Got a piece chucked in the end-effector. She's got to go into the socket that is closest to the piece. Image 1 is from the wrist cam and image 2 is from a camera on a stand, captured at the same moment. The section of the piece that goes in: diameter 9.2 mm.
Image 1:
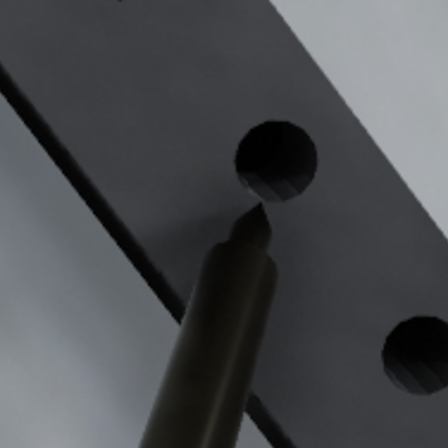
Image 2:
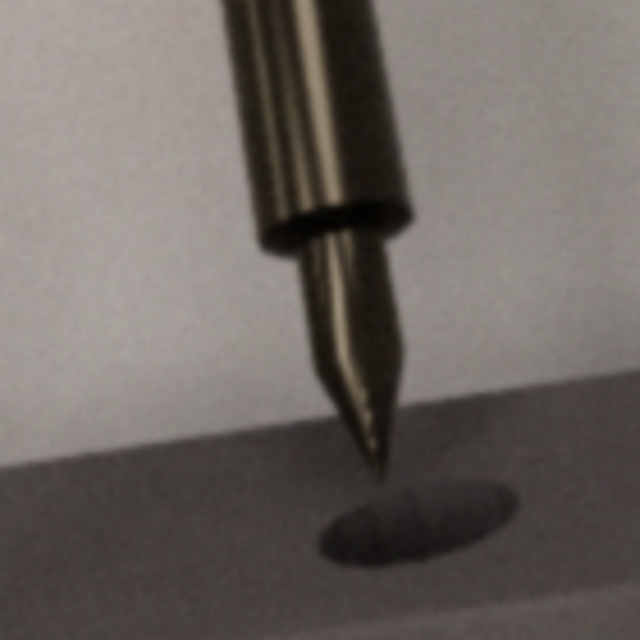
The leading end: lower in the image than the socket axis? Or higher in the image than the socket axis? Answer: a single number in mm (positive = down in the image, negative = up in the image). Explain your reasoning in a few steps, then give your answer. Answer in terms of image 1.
Leading end at (261, 201), socket at (276, 161)
Gap along the axis ≈ 0.5 mm
Pushed straight in, it lands at (260, 200)
Its miss has a component of 39.4 px down in the image
Scale that way ≈ 7.75 px/mm
Offset = 39.4 / 7.75 = 5.1 mm
Answer: 5.1

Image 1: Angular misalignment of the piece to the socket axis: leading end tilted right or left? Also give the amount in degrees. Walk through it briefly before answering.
Leading end at (261, 201)
30 mm back along its center line: (214, 354)
If it were straight, that would be at (314, 257)
The difference has a component of 90.3 px left
At about 9.36 px/mm, that's 90.3 / 9.36 = 9.6 mm
Its rear end leans asin(9.6 / 30) = 19° that way, so its leading end points right
Answer: 19° right

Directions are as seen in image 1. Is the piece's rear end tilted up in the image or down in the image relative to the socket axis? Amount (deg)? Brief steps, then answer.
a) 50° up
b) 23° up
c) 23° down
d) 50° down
Leading end at (261, 201)
30 mm back along its center line: (214, 354)
If it were straight, that would be at (314, 257)
The difference has a component of 107.8 px down in the image
At about 9.2 px/mm, that's 107.8 / 9.2 = 11.7 mm
Its rear end leans asin(11.7 / 30) = 23° that way, so its leading end points up in the image
Answer: c

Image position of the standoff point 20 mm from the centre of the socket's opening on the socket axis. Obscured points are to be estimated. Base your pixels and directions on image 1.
(311, 190)

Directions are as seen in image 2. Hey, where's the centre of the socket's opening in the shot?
(420, 521)

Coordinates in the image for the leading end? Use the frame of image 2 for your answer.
(382, 487)

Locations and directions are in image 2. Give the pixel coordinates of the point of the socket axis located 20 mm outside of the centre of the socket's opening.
(349, 147)

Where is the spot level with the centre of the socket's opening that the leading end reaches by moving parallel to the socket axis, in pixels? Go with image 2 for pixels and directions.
(383, 495)

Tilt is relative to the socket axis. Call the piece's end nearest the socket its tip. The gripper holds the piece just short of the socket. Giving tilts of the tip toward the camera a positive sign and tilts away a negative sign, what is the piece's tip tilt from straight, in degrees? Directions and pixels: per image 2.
+30°

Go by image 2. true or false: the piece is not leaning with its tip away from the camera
true

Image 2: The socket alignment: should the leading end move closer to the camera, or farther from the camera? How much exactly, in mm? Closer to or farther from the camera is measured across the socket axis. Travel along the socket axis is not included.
5.2 mm closer

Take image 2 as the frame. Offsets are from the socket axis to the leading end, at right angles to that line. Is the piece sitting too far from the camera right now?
Yes
